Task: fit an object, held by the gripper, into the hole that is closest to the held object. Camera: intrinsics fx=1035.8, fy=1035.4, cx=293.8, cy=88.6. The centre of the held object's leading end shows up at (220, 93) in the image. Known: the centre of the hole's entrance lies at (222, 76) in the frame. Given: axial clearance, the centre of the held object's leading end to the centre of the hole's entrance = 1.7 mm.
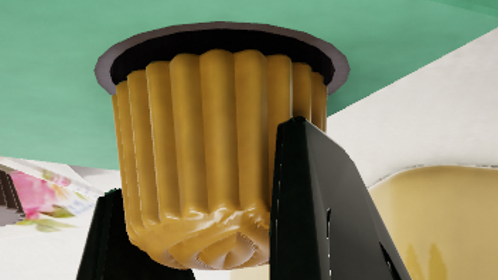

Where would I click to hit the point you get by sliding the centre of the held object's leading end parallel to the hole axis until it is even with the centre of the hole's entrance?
(220, 81)
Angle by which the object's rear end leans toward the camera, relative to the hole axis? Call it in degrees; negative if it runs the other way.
2
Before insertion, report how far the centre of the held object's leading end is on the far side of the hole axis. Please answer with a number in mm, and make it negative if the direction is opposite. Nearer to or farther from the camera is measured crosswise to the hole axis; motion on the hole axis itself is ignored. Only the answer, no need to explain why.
2.2
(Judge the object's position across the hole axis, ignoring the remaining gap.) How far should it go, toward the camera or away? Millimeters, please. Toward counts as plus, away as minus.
+2.2 mm
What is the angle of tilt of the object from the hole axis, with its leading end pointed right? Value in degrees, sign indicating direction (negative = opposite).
-2
